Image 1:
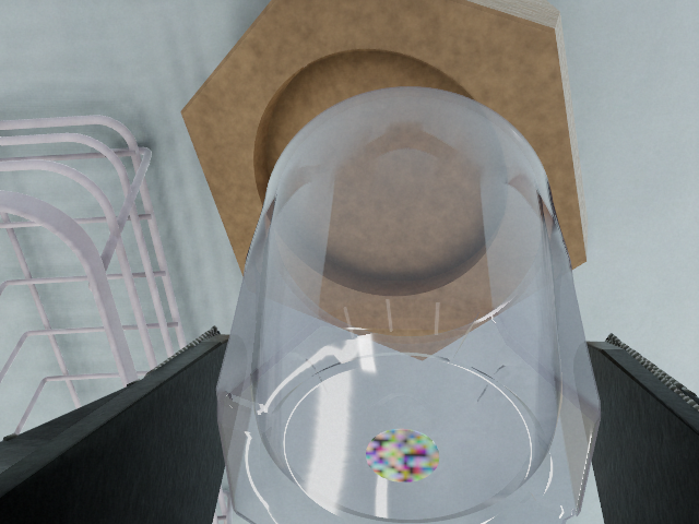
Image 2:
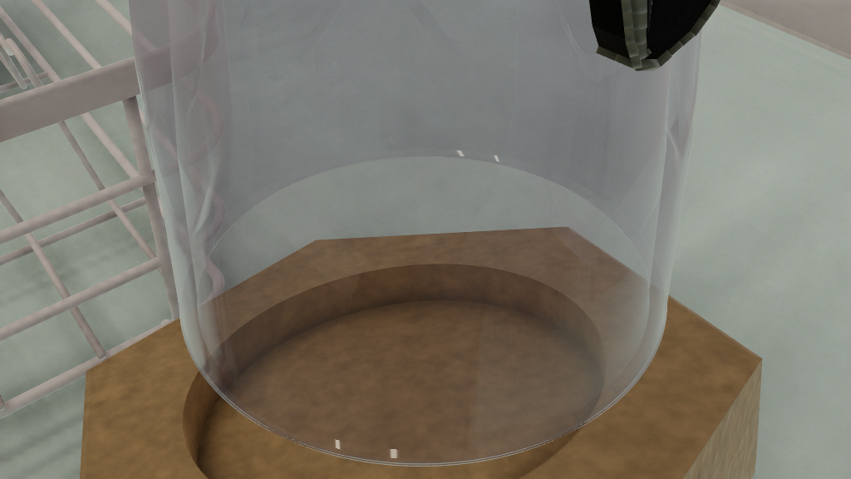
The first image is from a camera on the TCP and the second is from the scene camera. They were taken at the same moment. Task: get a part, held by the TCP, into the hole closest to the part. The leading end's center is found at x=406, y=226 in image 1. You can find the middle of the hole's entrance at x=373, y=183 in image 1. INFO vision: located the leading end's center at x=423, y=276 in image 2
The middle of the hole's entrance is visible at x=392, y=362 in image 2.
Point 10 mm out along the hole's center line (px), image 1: x=364, y=195
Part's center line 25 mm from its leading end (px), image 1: x=405, y=271
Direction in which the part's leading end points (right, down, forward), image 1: [0.08, -0.50, 0.86]
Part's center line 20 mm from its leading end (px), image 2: x=422, y=178
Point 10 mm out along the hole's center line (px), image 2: x=385, y=321
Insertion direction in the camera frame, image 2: [0.14, 0.89, 0.43]
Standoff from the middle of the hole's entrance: 26.8 mm
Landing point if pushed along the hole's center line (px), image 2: x=442, y=400
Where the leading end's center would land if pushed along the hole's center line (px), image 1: x=426, y=190
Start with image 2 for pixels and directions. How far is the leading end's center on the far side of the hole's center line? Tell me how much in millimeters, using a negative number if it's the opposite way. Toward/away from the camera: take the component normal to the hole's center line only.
-15.5
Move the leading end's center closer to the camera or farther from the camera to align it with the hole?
Farther
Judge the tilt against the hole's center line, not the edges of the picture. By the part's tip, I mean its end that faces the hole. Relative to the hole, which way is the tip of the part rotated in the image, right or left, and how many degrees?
Left, 6.0 degrees
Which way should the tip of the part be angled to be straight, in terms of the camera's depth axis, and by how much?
Toward the camera, 11.8°
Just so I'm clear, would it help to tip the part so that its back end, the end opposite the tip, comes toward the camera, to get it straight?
No
